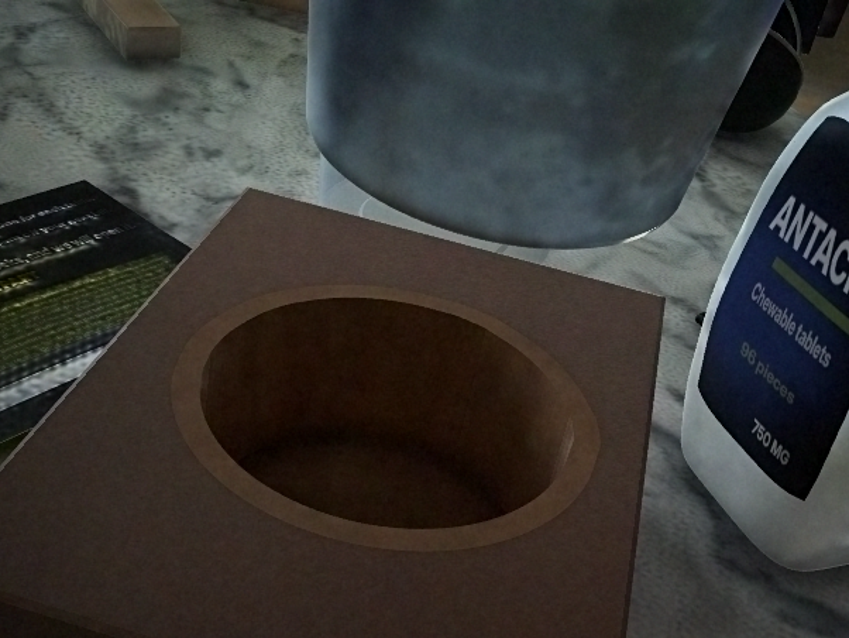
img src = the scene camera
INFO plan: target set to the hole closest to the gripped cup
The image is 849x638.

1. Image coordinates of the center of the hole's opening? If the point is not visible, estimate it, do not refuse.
[389, 398]
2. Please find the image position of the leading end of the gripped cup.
[495, 158]
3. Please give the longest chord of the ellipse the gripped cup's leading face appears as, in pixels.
371
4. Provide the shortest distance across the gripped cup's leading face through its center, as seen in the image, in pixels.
159
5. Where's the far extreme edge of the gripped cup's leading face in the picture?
[506, 89]
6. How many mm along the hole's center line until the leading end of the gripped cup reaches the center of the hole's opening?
56.6 mm
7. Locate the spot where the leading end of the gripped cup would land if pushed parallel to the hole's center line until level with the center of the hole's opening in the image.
[437, 421]
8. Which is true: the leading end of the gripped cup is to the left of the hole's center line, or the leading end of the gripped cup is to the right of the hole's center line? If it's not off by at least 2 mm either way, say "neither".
Right
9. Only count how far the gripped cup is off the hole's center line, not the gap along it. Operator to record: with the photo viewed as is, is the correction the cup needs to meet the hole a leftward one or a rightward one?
Leftward
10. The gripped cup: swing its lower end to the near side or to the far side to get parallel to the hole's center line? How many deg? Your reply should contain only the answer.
1° to the near side
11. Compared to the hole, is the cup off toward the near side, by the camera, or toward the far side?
Toward the near side, 4.2 mm.
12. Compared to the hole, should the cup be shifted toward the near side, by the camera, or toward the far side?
Toward the far side, 4.2 mm.
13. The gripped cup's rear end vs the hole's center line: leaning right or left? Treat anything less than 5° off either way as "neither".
neither
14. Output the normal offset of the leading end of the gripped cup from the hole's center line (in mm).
10.9
